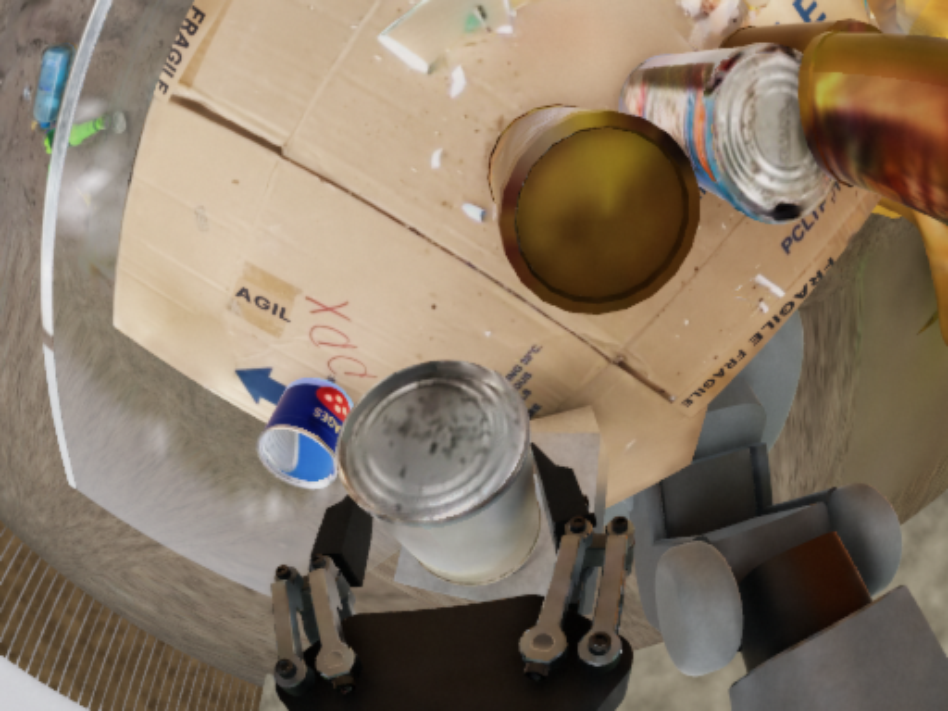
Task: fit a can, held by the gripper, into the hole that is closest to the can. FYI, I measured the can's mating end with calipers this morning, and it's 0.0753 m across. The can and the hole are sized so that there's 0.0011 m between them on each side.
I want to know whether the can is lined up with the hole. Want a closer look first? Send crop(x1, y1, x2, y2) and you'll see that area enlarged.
crop(230, 320, 620, 710)
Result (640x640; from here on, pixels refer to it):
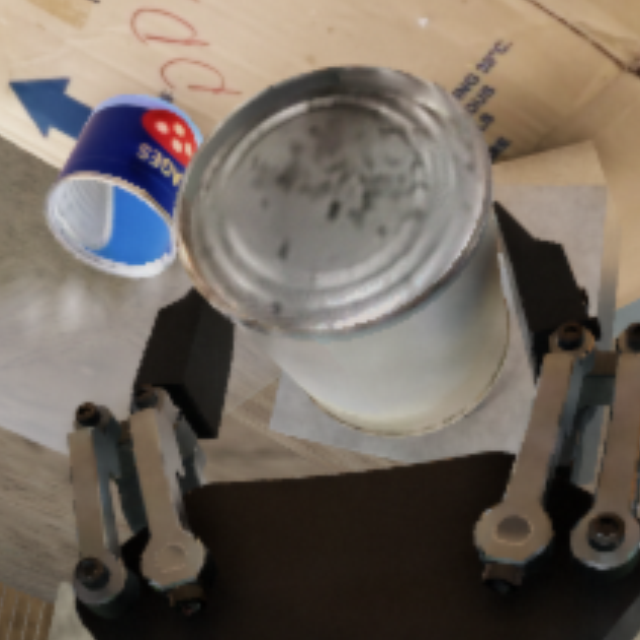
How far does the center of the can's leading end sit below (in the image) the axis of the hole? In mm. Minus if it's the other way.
7.5
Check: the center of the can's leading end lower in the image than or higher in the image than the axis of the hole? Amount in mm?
7.5 mm lower
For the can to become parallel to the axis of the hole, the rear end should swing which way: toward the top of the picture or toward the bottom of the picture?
down
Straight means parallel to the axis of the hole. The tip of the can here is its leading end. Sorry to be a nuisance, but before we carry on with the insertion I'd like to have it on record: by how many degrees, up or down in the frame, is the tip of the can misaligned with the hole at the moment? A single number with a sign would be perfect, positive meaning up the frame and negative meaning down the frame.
-14°
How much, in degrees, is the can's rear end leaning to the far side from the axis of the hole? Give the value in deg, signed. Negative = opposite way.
-7
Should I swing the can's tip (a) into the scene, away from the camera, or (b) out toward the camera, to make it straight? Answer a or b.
b
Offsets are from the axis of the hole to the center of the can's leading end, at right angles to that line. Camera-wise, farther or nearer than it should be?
Nearer
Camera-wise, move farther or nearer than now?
Farther
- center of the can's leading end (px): (399, 333)
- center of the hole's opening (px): (431, 327)
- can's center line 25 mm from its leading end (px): (386, 306)
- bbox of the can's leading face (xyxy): [293, 239, 510, 437]
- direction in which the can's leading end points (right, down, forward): [0.16, 0.68, 0.71]
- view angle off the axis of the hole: 23°
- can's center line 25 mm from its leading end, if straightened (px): (368, 317)
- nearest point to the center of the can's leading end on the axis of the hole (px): (402, 310)
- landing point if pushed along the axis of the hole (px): (429, 348)
